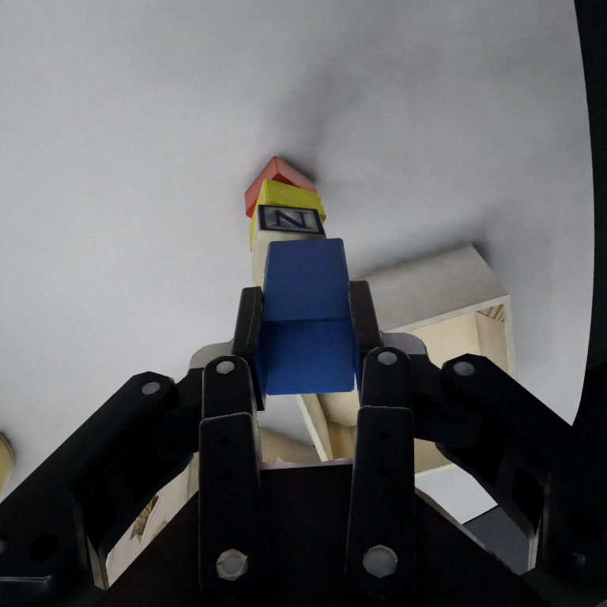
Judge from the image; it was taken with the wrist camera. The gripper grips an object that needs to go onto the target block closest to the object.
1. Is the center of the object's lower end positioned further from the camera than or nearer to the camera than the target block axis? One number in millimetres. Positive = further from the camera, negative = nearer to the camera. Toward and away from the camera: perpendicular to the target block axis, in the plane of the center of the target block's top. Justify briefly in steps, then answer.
Leading end at (306,271), target block at (289,262)
Gap along the axis ≈ 22.1 mm
Pushed straight on, it lands at (301,246)
Its miss has a component of 13.9 px nearer to the camera
Scale that way ≈ 2.0 px/mm
Offset = 13.9 / 2.0 = 7.0 mm
=> -7.0
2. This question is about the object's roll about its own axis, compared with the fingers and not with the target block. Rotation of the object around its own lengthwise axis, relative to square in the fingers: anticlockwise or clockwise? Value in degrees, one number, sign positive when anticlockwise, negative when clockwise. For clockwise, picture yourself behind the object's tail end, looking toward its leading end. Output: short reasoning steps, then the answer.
Across its leading end, its midline runs from (270,273) to (343,270)
Square in the fingers, that would run from (270,274) to (343,269)
So it's rolled about 1° clockwise
=> -1
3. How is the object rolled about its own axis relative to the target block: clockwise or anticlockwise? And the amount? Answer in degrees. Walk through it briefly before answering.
Across its leading end, its midline runs from (270,273) to (343,270)
Matched to the target block, that would run from (270,267) to (342,276)
So it's rolled about 11° anticlockwise
=> 11° anticlockwise
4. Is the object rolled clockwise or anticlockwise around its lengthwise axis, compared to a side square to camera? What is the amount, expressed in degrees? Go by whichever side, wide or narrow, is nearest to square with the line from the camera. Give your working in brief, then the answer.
Across its leading end, its midline runs from (270,273) to (343,270)
Square to the camera, that would run from (270,272) to (343,271)
So it's rolled about 2° anticlockwise
=> 2° anticlockwise
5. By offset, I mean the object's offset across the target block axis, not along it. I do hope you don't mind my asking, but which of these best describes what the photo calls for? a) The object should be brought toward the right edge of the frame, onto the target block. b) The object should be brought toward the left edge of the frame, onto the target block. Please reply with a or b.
b
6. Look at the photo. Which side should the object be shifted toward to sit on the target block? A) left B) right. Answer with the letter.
A
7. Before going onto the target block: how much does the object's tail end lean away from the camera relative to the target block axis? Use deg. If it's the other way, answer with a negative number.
-3
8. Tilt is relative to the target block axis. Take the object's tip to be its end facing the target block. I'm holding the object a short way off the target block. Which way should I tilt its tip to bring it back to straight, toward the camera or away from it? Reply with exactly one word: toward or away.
toward
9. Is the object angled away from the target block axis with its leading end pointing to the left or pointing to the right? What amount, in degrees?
6° right
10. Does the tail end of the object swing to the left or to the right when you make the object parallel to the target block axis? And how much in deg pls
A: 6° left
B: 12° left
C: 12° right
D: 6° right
D
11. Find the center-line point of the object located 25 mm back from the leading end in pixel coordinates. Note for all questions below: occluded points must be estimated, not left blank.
(307,304)
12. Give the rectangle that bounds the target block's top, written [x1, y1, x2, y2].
[252, 229, 327, 293]
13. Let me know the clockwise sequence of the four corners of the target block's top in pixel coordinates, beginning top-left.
(259,229), (327,235), (316,293), (252,289)
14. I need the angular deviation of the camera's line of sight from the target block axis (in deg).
30
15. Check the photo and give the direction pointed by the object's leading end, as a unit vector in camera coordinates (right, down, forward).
[0.00, -0.52, 0.85]
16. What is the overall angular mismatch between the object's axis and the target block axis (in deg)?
6
